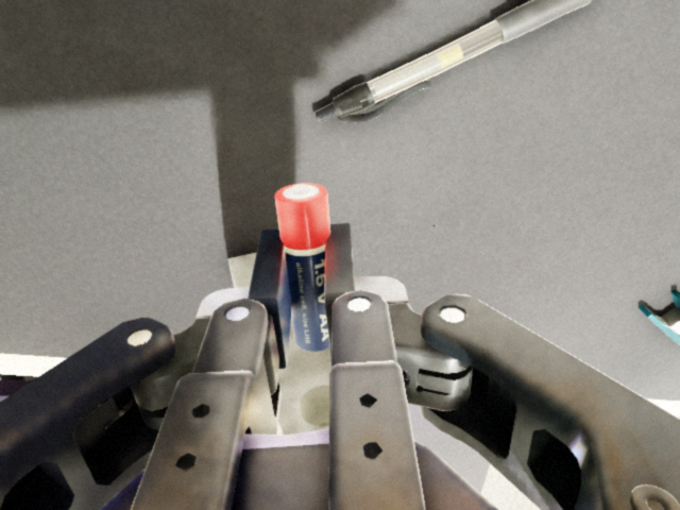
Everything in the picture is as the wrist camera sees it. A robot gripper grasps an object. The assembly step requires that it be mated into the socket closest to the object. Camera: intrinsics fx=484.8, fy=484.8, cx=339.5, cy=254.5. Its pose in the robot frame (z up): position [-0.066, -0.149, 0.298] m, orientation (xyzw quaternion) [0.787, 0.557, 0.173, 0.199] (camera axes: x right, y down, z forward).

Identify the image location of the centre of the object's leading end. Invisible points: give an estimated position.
(316, 338)
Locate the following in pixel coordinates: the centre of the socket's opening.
(325, 404)
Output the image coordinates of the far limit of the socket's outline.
(323, 385)
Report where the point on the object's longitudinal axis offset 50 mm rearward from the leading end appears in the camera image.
(300, 190)
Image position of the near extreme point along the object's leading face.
(318, 353)
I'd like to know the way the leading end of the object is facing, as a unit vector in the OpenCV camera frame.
[0.06, 0.87, 0.49]
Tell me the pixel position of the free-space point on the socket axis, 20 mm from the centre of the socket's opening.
(320, 361)
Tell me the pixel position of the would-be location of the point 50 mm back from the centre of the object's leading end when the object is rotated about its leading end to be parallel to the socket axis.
(301, 191)
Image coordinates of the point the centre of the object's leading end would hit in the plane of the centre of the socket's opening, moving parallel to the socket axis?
(323, 400)
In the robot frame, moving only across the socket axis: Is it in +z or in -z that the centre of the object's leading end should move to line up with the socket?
+z
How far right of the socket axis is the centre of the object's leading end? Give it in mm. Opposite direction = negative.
-1
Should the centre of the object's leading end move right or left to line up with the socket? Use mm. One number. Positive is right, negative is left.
1
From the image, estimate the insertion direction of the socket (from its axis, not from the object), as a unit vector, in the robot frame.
[0.96, -0.27, 0.00]
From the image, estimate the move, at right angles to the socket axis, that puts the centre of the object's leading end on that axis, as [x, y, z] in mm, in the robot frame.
[0.2, 0.7, 1.9]
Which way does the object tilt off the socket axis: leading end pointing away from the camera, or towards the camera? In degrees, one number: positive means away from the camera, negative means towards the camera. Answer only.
-1
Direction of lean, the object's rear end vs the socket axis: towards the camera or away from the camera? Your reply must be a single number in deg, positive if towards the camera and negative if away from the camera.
-1
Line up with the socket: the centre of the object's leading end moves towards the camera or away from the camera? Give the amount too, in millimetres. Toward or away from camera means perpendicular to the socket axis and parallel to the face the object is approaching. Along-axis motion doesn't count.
towards, 2 mm
